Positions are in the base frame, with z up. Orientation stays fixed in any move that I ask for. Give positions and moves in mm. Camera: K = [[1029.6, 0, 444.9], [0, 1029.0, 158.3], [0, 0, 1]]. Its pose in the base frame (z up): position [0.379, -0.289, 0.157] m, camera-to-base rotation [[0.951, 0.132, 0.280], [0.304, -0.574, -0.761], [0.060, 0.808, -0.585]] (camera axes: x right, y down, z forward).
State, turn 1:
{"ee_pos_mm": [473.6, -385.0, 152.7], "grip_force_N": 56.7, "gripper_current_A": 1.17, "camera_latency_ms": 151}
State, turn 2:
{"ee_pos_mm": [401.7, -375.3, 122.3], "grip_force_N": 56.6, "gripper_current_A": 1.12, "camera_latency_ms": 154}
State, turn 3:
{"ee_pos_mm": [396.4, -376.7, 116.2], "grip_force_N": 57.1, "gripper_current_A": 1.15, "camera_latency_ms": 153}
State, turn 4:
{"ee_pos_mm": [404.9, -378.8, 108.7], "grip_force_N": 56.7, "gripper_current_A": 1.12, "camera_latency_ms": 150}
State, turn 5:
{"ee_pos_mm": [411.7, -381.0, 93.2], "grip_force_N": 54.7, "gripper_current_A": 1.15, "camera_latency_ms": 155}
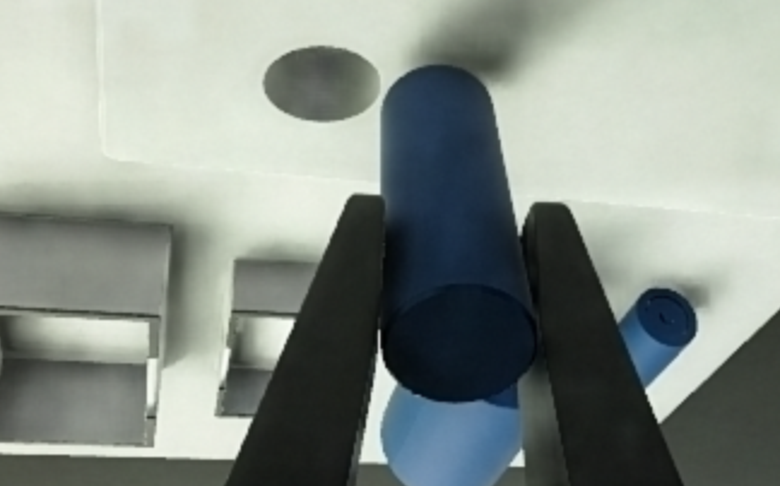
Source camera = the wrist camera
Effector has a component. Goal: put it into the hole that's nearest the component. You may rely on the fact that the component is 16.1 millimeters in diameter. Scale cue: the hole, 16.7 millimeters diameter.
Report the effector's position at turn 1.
[473.6, -385.0, 152.7]

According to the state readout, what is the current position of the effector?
[411.7, -381.0, 93.2]

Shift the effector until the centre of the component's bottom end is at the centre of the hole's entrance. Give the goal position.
[396.2, -385.7, 87.4]

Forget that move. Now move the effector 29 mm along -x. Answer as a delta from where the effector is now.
[-29.0, 0.0, 0.0]
